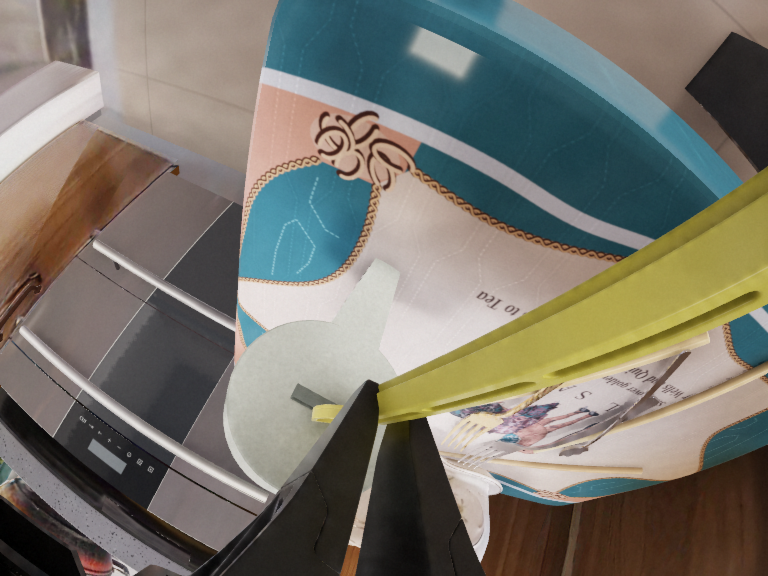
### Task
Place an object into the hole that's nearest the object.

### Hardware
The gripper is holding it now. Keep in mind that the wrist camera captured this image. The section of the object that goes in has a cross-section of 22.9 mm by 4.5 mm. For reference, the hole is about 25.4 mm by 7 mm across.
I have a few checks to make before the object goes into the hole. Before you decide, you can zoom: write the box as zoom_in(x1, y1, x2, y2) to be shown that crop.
zoom_in(210, 290, 450, 530)
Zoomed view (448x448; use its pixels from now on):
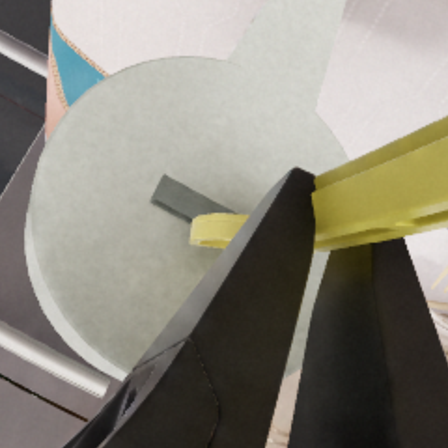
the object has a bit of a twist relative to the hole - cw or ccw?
ccw
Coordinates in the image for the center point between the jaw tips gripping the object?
[339, 196]
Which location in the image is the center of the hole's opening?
[211, 217]
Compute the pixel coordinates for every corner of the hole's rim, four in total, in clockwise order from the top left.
[163, 173], [270, 230], [258, 259], [148, 201]
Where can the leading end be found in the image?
[238, 241]
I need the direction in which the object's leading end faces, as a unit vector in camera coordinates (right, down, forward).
[-0.38, 0.39, 0.84]
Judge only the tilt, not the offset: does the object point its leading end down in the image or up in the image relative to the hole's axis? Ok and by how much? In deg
Up, 6.4 degrees
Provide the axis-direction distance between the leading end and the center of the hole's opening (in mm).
2.2 mm
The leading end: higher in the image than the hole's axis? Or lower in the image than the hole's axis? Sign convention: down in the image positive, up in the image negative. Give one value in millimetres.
4.9
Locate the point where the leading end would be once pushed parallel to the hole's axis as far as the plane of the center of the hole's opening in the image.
[235, 243]
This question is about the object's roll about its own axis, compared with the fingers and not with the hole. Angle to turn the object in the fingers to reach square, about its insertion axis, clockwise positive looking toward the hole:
+14.3°
